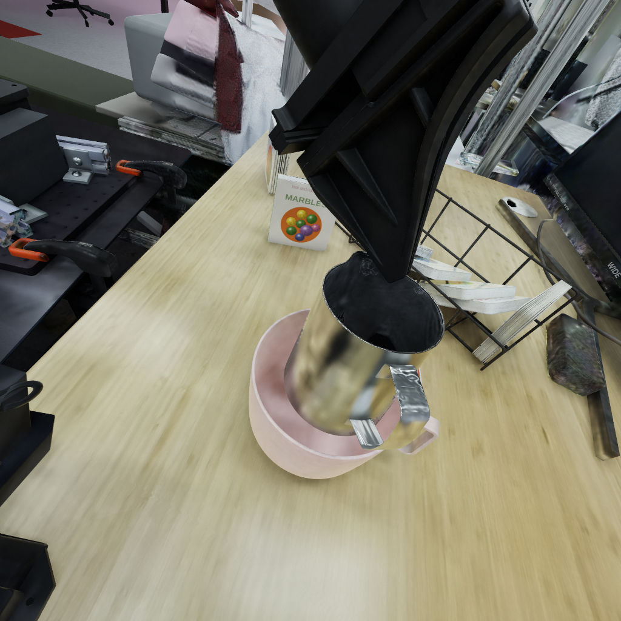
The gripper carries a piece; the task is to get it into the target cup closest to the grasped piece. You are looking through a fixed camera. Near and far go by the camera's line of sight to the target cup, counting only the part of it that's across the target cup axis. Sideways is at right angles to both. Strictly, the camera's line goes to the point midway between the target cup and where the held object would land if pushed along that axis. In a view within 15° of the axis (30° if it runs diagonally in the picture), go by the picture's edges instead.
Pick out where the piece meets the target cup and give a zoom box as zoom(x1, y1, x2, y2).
zoom(240, 240, 590, 590)
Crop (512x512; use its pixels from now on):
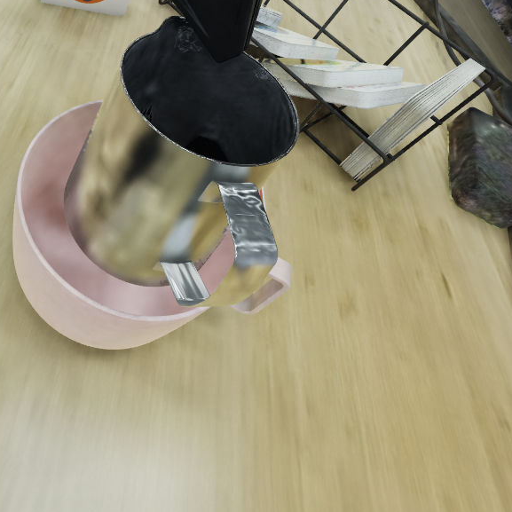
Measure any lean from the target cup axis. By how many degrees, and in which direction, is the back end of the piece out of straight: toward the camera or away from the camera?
3°, away from the camera
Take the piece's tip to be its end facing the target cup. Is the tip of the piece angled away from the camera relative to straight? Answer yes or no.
no
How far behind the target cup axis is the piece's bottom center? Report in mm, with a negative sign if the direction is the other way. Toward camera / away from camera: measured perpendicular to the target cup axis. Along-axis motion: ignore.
-14
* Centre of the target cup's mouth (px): (139, 190)
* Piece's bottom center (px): (139, 210)
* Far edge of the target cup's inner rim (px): (182, 119)
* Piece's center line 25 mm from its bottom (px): (156, 181)
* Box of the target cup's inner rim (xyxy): [21, 101, 249, 315]
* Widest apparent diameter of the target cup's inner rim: 241 px
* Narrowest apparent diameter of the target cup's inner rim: 200 px
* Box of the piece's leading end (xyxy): [63, 149, 212, 288]
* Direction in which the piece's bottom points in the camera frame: [-0.25, 0.68, 0.69]
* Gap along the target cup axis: 5 mm
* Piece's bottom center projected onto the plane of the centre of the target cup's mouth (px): (136, 216)
